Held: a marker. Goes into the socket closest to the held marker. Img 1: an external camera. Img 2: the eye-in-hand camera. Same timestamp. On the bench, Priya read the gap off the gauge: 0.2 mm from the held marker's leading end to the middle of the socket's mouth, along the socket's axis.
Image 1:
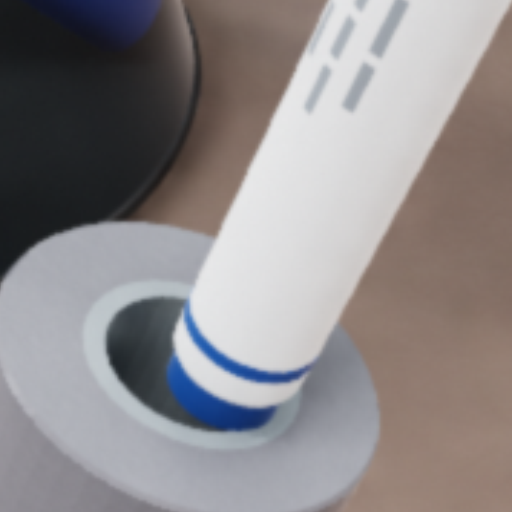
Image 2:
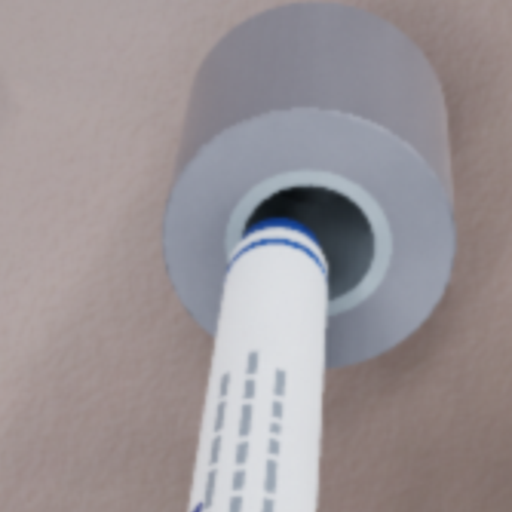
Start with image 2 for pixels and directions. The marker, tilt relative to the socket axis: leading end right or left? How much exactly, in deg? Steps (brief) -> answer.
Leading end at [279, 254]
50 mm back along its center line: [258, 455]
If it were straight, that would be at [261, 458]
The difference has a component of 3.1 px left
At about 8.77 px/mm, that's 3.1 / 8.77 = 0.4 mm
Its back end leans asin(0.4 / 50) = 0° that way
So: 0°
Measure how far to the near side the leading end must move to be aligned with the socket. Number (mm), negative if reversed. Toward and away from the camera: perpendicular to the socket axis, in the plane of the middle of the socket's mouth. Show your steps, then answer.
Image 2: leading end at [279, 254], socket at [308, 245]
Image 1: leading end at [221, 390], socket at [193, 362]
Let g be the gap along the axis, d the offset away from image 2's camera, and s the offset to the right in image 2
s ≈ -3.8 mm
In image 2 it looks 1.4 mm out along the axis: 0.46 g + 0.89 d + 0.01 s = 1.4
In image 1 it looks -1.2 mm out along the axis: 0.76 g + 0.4 d + 0.52 s = -1.2
Solving: g = 0.2 mm, d = 1.5 mm
So: 1.5
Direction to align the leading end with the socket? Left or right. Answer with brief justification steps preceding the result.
Leading end at [279, 254], socket at [308, 245]
Gap along the axis ≈ 0.2 mm
Pushed straight in, it lands at [279, 253]
Its miss has a component of 27.9 px left
Scale that way ≈ 7.37 px/mm
Offset = 27.9 / 7.37 = 3.8 mm
So: right
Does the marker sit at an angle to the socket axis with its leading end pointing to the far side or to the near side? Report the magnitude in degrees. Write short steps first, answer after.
If it were straight, the marker would be seen about 28° from end-on
It's seen about 28° from end-on
Its back end leans 28 - 28 = 0°
So: 0°
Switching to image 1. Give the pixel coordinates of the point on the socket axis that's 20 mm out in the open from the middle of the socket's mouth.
[265, 217]
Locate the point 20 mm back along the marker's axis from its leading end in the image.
[294, 246]
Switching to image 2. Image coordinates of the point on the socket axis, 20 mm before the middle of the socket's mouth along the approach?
[303, 318]
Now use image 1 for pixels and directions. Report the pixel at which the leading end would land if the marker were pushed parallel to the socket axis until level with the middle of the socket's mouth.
[220, 391]
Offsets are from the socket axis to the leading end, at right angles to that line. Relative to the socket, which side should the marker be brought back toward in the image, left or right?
Left
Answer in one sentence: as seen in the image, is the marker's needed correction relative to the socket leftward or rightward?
Its needed correction is leftward.
